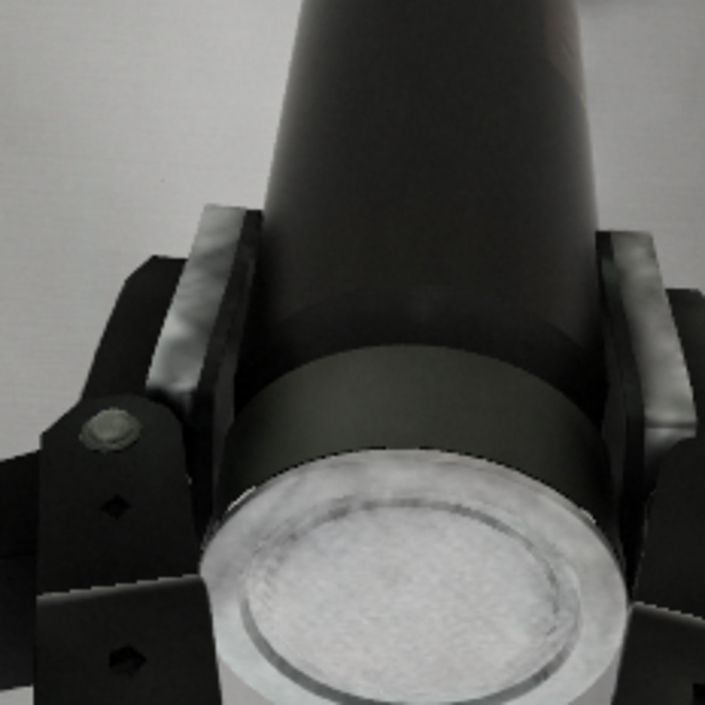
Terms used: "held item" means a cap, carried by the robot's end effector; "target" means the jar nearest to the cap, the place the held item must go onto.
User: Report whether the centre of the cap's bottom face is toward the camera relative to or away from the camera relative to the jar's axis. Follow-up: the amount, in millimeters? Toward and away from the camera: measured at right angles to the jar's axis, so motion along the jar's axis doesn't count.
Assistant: 3.5 mm away

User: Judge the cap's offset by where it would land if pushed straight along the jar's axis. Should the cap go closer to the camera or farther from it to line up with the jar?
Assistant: Closer

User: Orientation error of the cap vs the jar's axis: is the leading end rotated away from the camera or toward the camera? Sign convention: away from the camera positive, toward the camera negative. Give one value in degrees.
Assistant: 1

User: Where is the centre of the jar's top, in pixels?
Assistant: (421, 431)

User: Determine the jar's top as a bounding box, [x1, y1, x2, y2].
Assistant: [224, 285, 618, 561]

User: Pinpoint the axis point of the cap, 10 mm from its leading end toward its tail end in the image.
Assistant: (411, 582)

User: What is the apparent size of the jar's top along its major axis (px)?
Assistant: 396

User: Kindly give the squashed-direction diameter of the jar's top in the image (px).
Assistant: 276

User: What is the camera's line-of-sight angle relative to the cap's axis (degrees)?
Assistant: 51

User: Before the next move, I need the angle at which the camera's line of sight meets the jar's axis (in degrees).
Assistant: 50

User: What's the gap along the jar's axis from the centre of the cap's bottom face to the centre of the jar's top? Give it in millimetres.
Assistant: 4.5 mm

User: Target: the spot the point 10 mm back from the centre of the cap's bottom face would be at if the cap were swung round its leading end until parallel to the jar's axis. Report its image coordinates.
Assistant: (411, 583)

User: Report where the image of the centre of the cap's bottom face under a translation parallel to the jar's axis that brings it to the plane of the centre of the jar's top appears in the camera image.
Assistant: (417, 454)

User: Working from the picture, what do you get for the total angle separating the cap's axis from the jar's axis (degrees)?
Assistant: 1
